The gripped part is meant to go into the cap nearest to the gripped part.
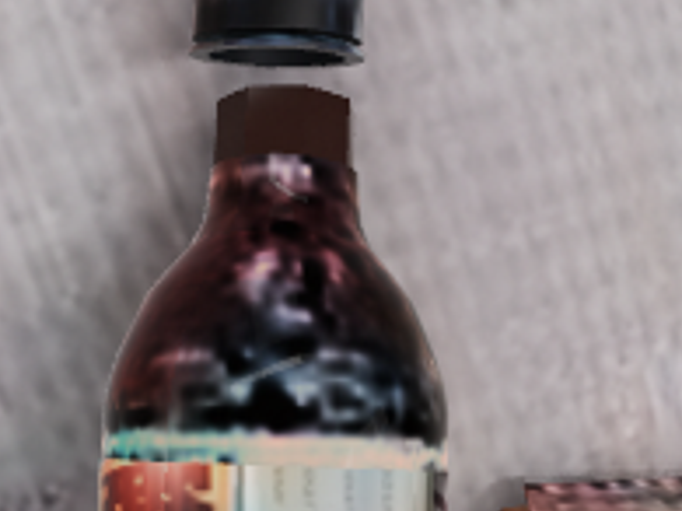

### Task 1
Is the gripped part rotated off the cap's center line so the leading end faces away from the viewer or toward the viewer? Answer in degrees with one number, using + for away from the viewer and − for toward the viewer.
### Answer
14

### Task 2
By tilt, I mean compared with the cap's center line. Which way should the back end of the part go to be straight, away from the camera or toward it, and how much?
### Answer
Away from the camera, 14 degrees.

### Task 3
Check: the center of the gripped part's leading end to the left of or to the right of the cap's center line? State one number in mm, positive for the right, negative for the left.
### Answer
2

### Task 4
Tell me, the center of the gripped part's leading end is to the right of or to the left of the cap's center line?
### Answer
Right

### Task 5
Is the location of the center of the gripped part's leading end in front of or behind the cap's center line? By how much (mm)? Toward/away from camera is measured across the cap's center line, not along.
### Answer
Unclear from this view: somewhere between 10 mm in front and 9 mm behind. I'd look again from closer, or from another side.

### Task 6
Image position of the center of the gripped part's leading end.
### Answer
(287, 107)

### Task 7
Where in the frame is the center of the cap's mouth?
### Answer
(276, 57)

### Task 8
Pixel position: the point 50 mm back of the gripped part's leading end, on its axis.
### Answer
(277, 380)

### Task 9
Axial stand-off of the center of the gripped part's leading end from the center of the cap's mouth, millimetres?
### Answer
9 mm

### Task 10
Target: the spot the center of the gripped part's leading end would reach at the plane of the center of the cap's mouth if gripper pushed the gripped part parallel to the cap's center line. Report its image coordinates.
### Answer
(288, 60)

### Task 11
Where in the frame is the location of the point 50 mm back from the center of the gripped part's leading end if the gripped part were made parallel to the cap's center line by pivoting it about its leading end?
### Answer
(278, 376)

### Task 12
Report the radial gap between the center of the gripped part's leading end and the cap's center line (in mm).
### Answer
4 mm
